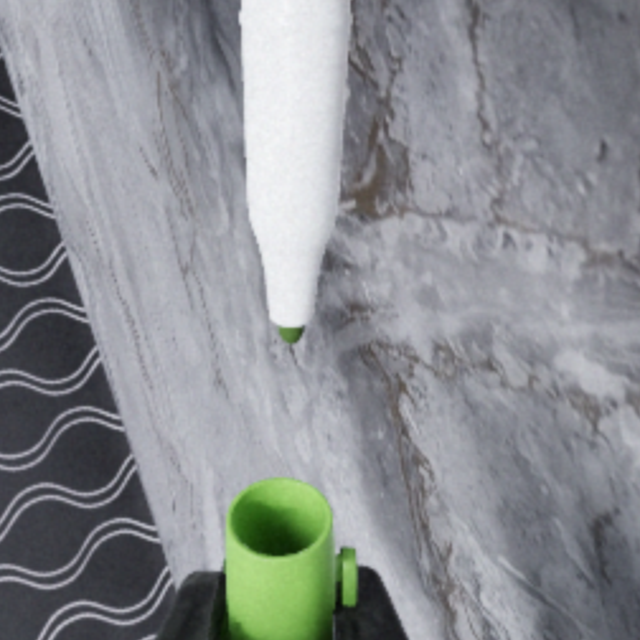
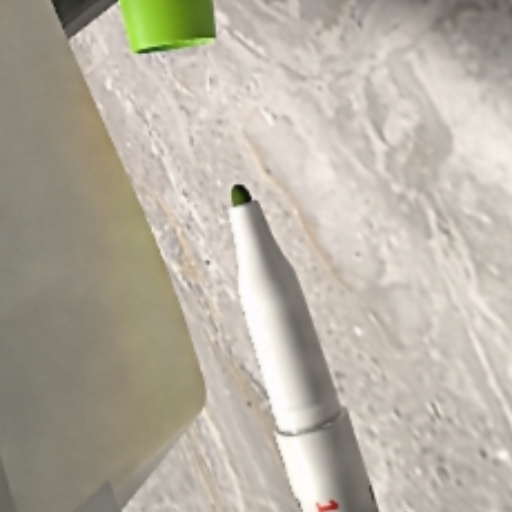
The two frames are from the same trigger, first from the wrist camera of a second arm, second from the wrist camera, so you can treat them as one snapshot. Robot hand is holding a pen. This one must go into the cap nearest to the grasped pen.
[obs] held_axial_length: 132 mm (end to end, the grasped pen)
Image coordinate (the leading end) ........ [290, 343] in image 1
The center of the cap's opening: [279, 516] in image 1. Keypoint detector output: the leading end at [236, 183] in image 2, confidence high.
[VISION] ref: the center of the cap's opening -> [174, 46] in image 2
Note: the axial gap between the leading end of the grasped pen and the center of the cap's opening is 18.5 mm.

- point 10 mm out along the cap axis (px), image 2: [188, 124]
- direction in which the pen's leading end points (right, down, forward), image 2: [-0.30, -0.95, -0.08]
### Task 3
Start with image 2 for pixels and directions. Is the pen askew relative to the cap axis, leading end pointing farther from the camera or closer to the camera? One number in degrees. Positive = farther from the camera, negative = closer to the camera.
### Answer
1
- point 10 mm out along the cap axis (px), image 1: [277, 444]
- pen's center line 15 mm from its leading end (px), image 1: [293, 192]
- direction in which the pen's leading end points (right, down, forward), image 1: [-0.02, 0.91, 0.41]
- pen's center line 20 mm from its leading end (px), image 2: [282, 330]
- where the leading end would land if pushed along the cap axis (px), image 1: [293, 482]
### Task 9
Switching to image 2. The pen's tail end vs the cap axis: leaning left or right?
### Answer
right
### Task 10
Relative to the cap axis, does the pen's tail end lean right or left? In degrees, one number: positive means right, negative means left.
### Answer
8
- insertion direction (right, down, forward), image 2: [-0.17, -0.98, -0.09]
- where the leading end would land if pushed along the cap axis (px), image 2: [212, 39]
